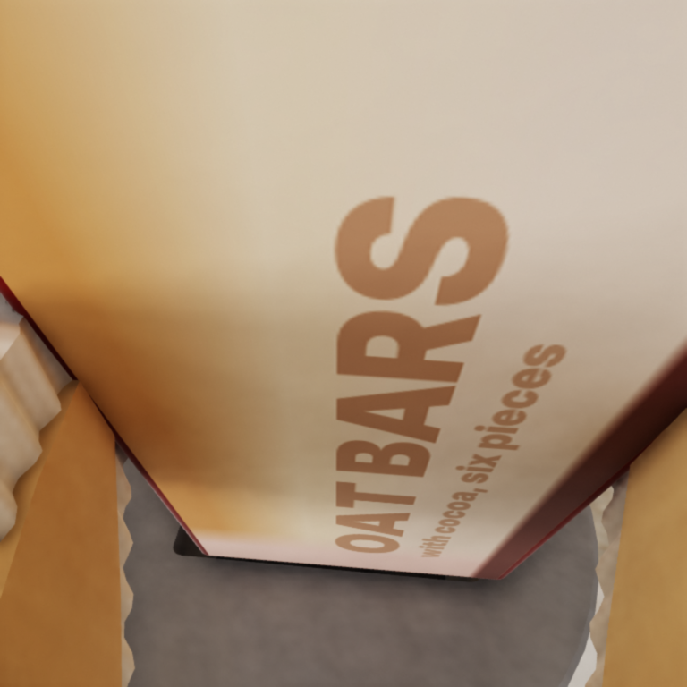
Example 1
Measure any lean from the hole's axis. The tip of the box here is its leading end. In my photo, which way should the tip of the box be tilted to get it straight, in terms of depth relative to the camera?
Toward the camera
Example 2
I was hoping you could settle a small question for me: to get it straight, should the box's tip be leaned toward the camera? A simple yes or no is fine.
Yes
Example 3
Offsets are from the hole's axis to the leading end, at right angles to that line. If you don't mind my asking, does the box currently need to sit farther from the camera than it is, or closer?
farther
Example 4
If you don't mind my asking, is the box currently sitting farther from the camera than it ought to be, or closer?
closer
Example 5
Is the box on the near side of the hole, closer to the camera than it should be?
Yes
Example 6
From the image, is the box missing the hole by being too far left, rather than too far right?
No
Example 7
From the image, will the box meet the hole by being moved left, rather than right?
Yes
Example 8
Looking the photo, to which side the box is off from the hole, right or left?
Right
